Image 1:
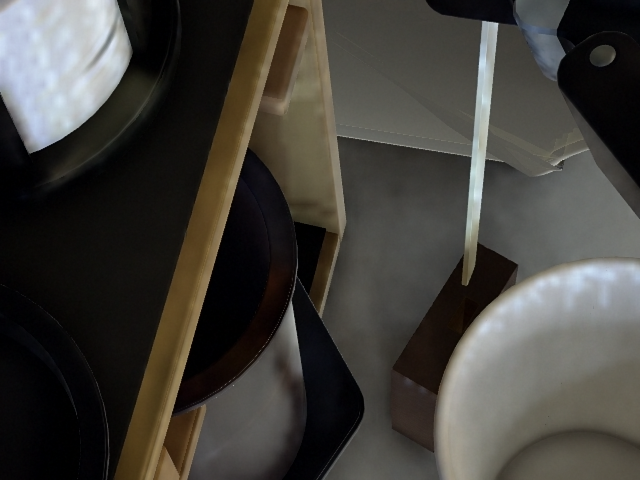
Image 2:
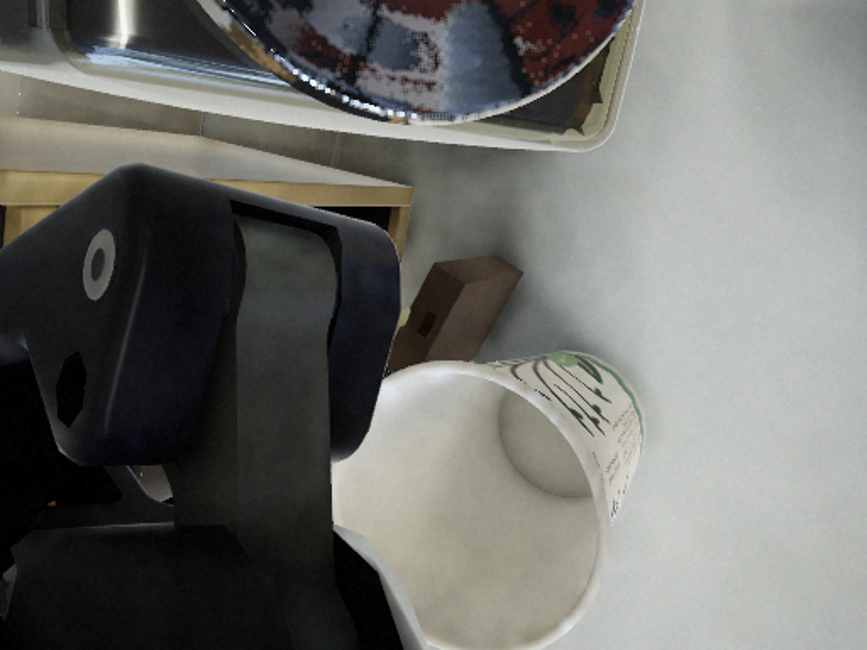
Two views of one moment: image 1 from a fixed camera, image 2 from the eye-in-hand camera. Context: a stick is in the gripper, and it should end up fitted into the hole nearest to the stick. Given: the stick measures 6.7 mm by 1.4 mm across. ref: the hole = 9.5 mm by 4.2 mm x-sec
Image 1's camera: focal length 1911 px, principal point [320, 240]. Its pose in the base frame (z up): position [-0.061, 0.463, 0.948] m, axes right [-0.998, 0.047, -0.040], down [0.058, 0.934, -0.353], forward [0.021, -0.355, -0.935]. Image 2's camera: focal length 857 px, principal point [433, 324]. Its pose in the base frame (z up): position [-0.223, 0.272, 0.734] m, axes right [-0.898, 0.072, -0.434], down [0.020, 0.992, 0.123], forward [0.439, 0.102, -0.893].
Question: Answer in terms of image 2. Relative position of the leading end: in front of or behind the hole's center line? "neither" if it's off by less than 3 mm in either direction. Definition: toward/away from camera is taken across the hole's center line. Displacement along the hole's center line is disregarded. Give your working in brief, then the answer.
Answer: Image 2: leading end at [407, 315], hole at [427, 324]
Image 1: leading end at [468, 276], hole at [463, 315]
Let g be the gap along the axis, d the offset away from image 2's camera, and s the offset downward in image 2
s ≈ -4.8 mm
In image 2 it looks 5.6 mm out along the axis: 0.46 g + 0.89 d + 0.02 s = 5.6
In image 1 it looks 10.2 mm out along the axis: 0.32 g - 0.34 d - 0.89 s = 10.2
Solving: g = 16.3 mm, d = -2.0 mm
=> neither
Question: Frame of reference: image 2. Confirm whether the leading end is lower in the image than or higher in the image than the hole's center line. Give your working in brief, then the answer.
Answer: Leading end at [407, 315], hole at [427, 324]
Gap along the axis ≈ 16.7 mm
Pushed straight in, it lands at [429, 309]
Its miss has a component of 13.5 px toward the top of the picture
Scale that way ≈ 2.83 px/mm
Offset = 13.5 / 2.83 = 4.8 mm
=> Higher
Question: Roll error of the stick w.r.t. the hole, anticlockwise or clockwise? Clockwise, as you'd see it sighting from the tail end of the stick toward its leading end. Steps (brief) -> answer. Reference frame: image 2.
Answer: Across its leading end, its midline runs from [404, 324] to [410, 306]
Matched to the hole, that would run from [402, 323] to [411, 307]
So it's rolled about 10° anticlockwise
=> Anticlockwise
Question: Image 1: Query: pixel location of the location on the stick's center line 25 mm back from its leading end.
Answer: [471, 241]
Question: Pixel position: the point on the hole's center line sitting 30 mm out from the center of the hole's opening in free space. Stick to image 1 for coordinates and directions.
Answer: [467, 277]
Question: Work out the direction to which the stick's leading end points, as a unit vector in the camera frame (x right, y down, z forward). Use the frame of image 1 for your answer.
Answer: [0.04, 0.35, 0.93]
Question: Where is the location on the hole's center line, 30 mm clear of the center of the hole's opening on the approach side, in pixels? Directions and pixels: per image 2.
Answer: [386, 335]
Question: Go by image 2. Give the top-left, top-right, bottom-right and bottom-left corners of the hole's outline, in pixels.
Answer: [428, 309], [437, 316], [425, 338], [416, 332]
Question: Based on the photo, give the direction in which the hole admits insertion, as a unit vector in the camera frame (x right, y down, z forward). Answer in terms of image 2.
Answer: [0.43, -0.12, 0.89]
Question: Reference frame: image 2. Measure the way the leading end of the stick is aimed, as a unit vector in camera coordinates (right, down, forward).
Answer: [0.44, -0.12, 0.89]
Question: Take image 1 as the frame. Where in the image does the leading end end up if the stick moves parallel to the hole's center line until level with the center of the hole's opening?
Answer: [466, 296]
